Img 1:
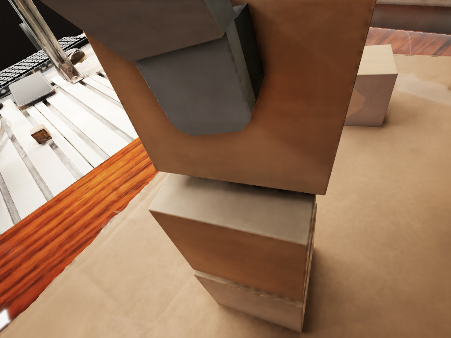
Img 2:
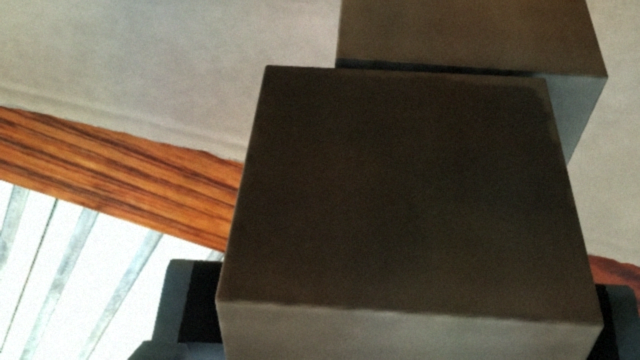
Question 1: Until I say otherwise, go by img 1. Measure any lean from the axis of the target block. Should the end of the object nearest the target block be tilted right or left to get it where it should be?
right
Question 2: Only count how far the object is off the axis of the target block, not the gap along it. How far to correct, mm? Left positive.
6.1 mm
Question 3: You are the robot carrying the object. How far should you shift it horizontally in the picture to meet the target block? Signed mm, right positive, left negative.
-6.1 mm
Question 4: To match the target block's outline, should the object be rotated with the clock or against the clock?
with
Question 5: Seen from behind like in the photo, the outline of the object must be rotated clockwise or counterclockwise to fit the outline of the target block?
clockwise
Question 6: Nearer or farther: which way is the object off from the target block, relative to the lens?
Farther
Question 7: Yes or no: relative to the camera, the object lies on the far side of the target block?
Yes
